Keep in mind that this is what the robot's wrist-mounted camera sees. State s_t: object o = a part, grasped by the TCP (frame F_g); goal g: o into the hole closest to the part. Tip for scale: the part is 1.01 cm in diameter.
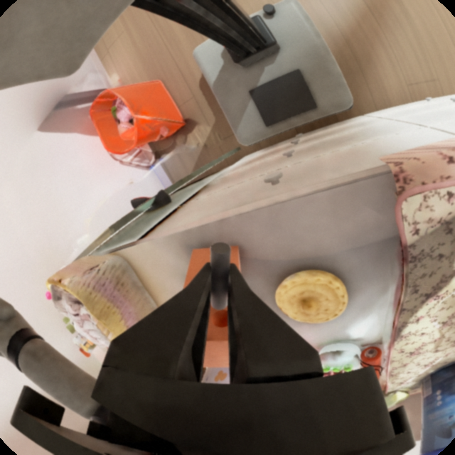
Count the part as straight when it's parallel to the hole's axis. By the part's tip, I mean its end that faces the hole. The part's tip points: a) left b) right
a

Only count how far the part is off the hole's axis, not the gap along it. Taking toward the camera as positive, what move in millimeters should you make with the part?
-4.1 mm

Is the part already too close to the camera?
Yes

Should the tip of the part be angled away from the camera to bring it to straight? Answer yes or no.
no

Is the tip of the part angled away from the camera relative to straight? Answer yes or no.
yes

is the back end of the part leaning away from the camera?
no
